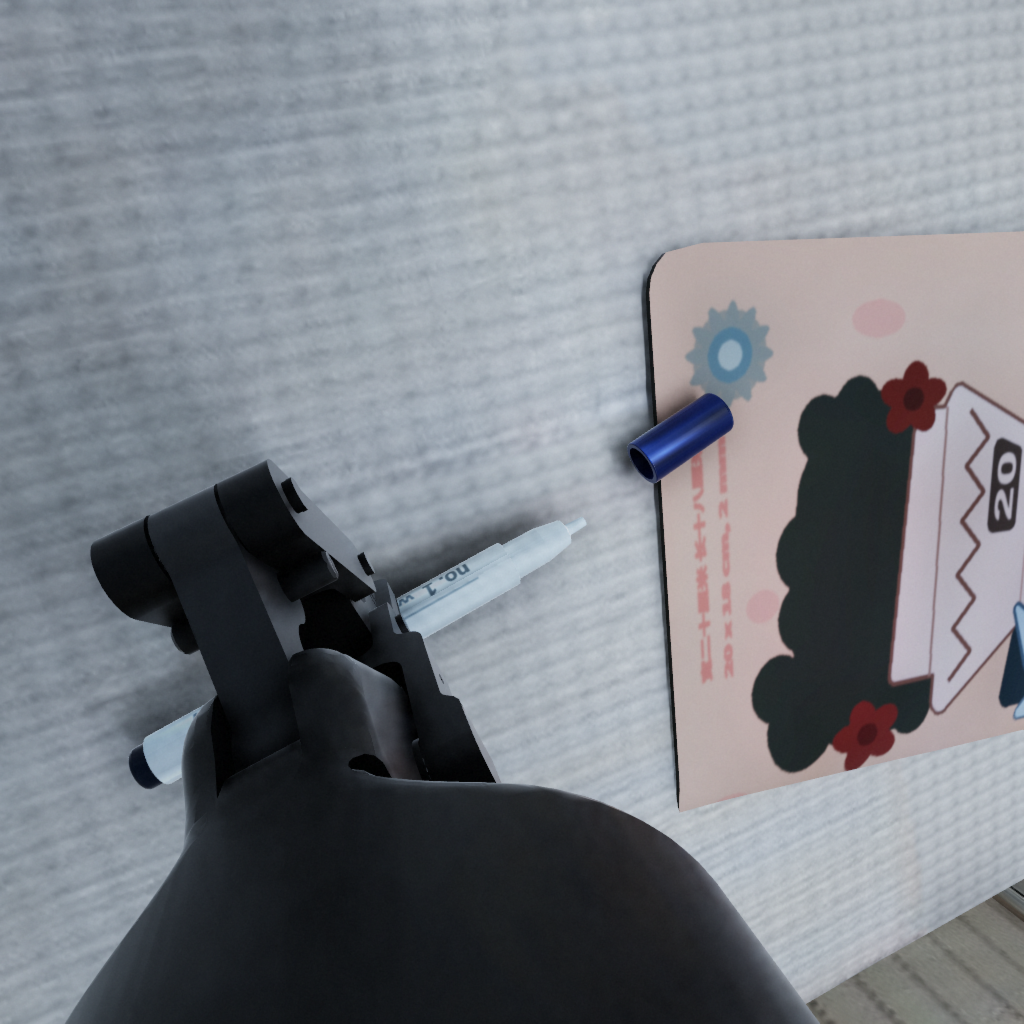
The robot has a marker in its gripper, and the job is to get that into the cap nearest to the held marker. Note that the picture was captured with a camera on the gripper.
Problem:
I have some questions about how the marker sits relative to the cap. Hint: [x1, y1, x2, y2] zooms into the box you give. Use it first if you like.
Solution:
[480, 360, 710, 590]
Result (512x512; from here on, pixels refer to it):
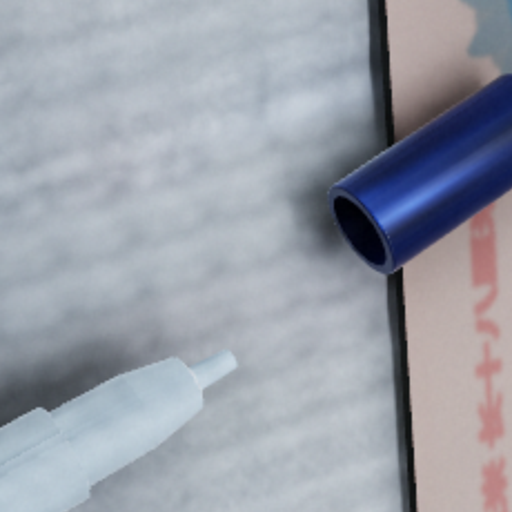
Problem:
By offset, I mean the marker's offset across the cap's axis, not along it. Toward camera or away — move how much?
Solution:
2.5 mm away from the camera.
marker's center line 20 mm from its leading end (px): (105, 429)
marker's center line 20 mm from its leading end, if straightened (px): (110, 440)
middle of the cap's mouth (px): (359, 231)
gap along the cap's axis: 26.1 mm
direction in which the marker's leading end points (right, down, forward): [0.86, -0.47, 0.21]
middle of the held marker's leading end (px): (231, 358)
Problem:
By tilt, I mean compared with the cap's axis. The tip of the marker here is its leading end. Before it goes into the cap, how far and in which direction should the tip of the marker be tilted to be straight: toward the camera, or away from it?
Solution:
4° toward the camera
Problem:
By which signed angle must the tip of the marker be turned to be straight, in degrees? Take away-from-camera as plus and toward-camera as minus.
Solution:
-4°
